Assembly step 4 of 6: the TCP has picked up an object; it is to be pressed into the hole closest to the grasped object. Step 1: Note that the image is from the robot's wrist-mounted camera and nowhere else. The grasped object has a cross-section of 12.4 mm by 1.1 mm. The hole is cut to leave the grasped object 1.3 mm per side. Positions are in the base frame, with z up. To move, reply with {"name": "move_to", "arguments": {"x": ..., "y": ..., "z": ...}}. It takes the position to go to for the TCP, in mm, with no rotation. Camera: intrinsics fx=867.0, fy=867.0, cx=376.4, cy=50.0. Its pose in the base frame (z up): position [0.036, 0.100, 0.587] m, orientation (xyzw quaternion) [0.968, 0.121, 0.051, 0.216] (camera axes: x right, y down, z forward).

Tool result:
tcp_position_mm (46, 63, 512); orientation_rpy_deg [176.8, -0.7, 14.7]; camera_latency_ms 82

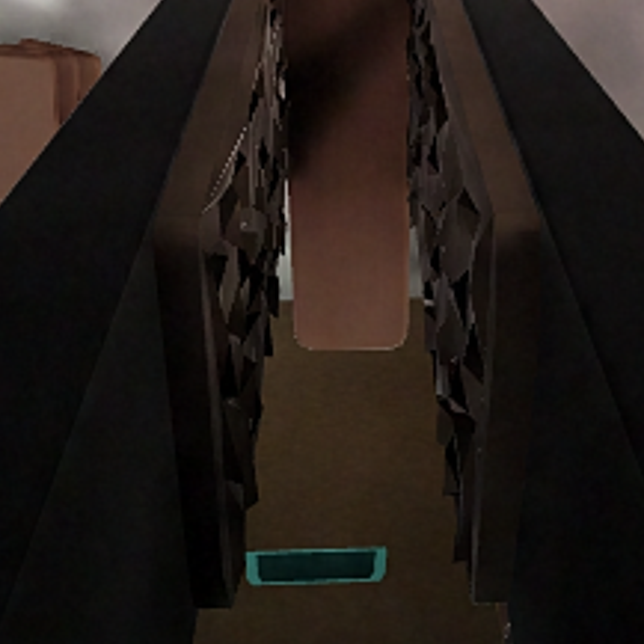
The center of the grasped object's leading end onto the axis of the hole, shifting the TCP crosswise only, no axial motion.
{"name": "move_to", "arguments": {"x": 42, "y": 62, "z": 514}}

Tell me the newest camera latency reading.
82 ms

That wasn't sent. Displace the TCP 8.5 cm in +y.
{"name": "move_to", "arguments": {"x": 46, "y": 148, "z": 512}}
